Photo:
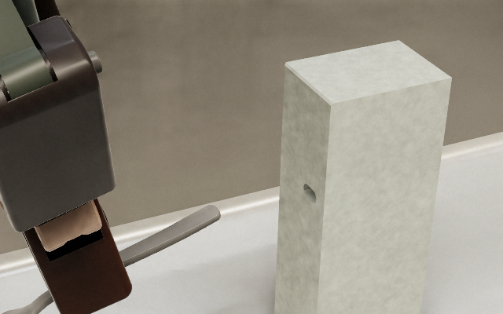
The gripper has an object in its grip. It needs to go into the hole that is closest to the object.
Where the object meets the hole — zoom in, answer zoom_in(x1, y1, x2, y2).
zoom_in(100, 54, 360, 314)
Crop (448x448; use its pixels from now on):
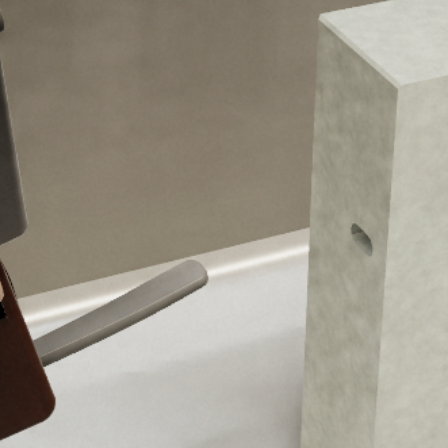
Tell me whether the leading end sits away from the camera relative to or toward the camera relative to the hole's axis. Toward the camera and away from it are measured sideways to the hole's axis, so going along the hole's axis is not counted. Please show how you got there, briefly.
Leading end at [204, 268], hole at [361, 239]
Gap along the axis ≈ 26.1 mm
Pushed straight in, it lands at [338, 234]
Its miss has a component of 21.8 px away from the camera
Scale that way ≈ 2.38 px/mm
Offset = 21.8 / 2.38 = 9.2 mm
Answer: Away
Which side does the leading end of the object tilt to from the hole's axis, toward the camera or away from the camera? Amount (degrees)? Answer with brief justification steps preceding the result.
If it were straight, the object would be seen about 70° from end-on
It's seen about 81° from end-on
Its back end leans 81 - 70 = 11° away from the camera, so its leading end points toward the camera
Answer: Toward, 11 deg
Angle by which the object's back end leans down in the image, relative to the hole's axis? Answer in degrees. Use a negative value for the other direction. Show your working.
Leading end at [204, 268]
20 mm back along its center line: [102, 323]
If it were straight, that would be at [96, 295]
The difference has a component of 28.8 px down in the image
At about 5.9 px/mm, that's 28.8 / 5.9 = 4.9 mm
Its back end leans asin(4.9 / 20) = 14° that way, so its leading end points up in the image
Answer: 14
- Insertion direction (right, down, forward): [0.90, -0.21, 0.38]
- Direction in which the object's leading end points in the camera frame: [0.86, -0.46, 0.21]
